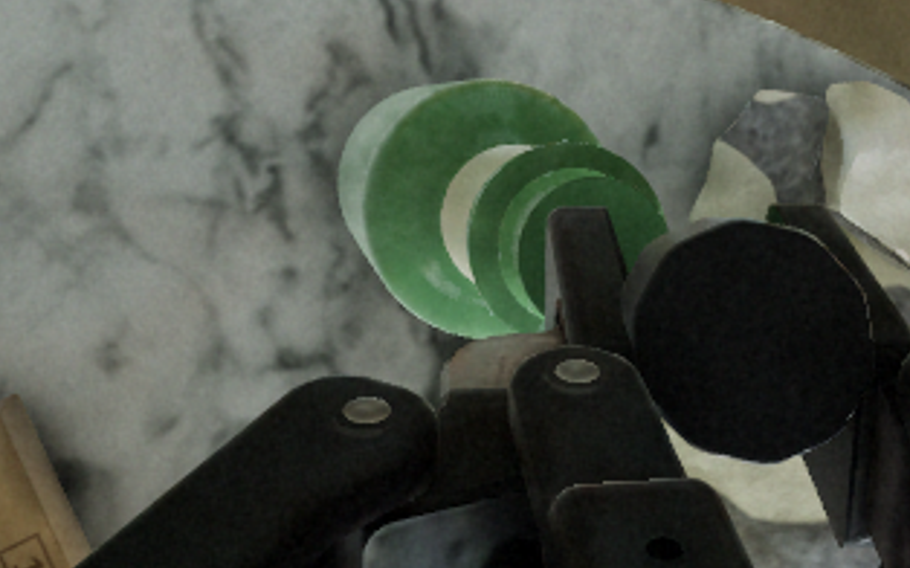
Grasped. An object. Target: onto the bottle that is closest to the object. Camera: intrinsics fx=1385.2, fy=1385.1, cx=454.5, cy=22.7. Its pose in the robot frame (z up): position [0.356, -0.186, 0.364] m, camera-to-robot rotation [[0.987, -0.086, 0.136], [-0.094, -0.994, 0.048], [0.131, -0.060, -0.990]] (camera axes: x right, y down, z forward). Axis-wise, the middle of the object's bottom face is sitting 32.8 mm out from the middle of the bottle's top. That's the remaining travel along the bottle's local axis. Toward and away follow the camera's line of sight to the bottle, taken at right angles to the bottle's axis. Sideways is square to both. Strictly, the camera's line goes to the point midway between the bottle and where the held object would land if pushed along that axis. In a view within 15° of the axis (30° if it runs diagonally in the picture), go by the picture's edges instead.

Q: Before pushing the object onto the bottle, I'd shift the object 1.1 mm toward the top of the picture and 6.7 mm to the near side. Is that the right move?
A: Not yet. Swing the object's rear end 8.4° to the far side, pivoting on its leading end. Then make that move, and guide it straight on.
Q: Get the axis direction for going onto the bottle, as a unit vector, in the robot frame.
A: [0.00, 0.00, -1.00]
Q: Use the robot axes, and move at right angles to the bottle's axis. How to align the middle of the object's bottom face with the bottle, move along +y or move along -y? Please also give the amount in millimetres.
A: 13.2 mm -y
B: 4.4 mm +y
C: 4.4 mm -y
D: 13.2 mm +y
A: B
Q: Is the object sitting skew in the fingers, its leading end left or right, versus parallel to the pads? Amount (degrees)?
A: Right, 1.2°
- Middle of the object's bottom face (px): (723, 327)
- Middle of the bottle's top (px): (596, 256)
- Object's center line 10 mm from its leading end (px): (742, 338)
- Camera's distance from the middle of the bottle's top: 17.8 cm
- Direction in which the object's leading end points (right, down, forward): [0.01, 0.11, 0.99]
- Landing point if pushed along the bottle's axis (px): (639, 286)
